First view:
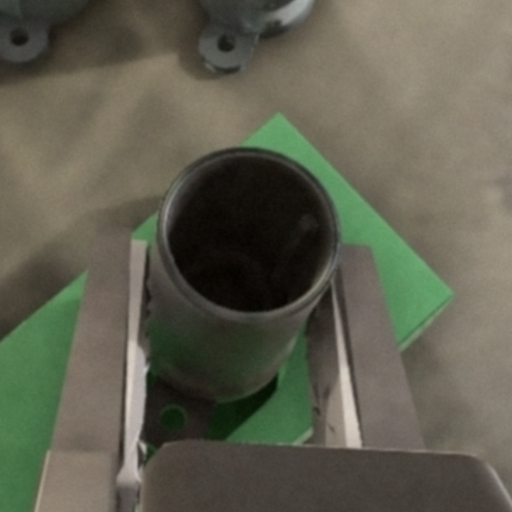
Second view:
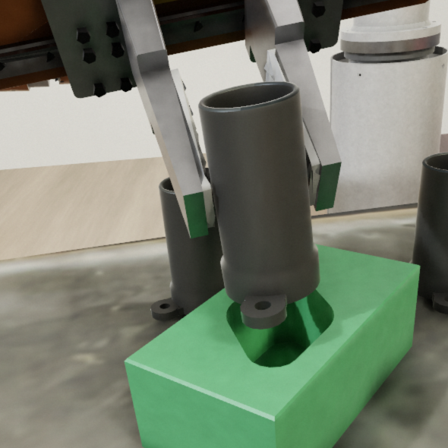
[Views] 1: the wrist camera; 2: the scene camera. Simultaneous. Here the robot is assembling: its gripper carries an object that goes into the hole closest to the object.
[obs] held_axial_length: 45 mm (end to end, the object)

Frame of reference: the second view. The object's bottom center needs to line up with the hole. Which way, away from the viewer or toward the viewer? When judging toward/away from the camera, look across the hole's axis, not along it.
away
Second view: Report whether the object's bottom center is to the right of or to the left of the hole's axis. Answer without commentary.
left
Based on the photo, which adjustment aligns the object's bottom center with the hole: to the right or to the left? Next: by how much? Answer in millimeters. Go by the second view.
1.5 mm right
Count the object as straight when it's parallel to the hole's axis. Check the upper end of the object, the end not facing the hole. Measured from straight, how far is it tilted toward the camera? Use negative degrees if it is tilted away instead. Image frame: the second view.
1.6°
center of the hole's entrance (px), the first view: [203, 339]
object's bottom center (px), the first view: [214, 324]
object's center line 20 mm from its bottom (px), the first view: [227, 289]
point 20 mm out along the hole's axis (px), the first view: [204, 309]
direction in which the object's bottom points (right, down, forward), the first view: [-0.15, 0.27, 0.95]
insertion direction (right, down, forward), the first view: [-0.07, 0.26, 0.96]
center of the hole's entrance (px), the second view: [279, 313]
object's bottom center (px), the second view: [272, 281]
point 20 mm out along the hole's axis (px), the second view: [276, 242]
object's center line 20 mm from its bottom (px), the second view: [262, 206]
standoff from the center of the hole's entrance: 9.7 mm
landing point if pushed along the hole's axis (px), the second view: [273, 315]
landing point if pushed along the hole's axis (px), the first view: [213, 338]
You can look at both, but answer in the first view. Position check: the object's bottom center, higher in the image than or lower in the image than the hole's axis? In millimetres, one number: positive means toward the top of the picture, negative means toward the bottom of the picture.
0.2
